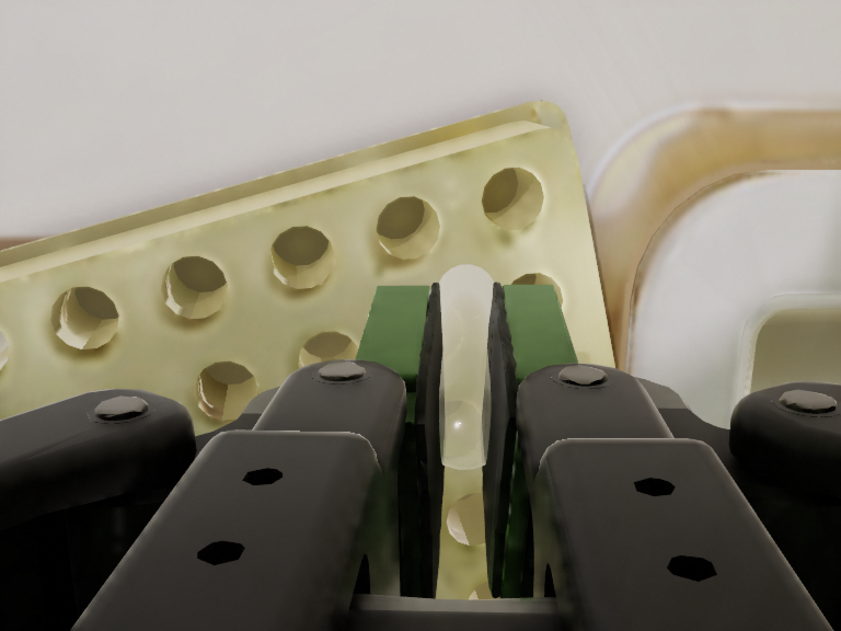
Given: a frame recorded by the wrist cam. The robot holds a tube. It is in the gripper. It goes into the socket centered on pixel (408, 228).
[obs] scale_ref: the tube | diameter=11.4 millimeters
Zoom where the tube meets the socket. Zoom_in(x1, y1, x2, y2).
zoom_in(310, 150, 610, 450)
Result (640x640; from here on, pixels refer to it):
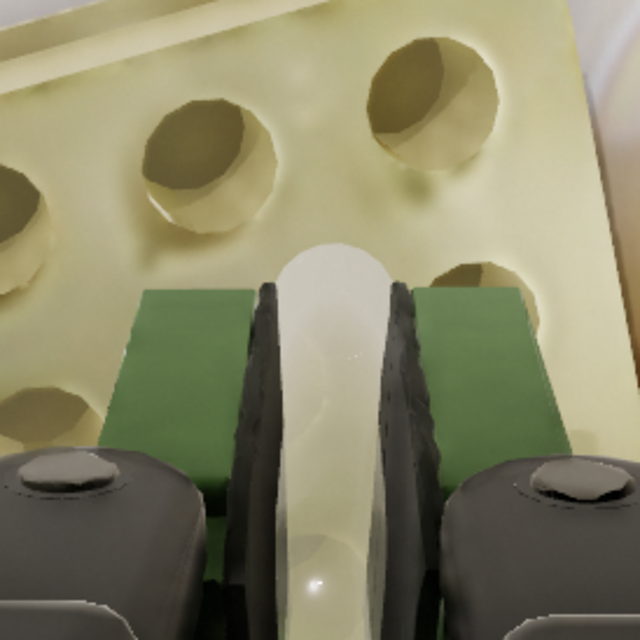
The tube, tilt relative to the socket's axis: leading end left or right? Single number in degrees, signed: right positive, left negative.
10.9
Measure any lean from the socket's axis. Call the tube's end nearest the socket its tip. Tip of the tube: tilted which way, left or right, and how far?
10.9° to the right
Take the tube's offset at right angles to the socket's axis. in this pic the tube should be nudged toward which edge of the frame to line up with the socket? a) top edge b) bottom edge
a
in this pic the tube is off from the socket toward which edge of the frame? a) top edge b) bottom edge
b
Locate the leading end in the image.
[334, 303]
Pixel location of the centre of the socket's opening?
[210, 166]
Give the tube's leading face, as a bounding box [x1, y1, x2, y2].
[272, 242, 395, 363]
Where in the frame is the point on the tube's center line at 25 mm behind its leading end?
[332, 382]
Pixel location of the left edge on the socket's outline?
[141, 168]
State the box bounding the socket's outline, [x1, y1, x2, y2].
[142, 98, 277, 233]
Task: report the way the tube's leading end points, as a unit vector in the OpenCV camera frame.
[0.05, -0.27, 0.96]
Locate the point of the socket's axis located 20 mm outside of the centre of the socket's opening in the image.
[241, 209]
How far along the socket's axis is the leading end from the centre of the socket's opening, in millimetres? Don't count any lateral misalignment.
Unclear from nearly end-on: about 0 to 8 mm. A side view would help.
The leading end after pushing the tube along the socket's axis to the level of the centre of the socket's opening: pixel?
[326, 294]
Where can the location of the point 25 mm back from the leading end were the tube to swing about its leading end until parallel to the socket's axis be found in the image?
[393, 379]
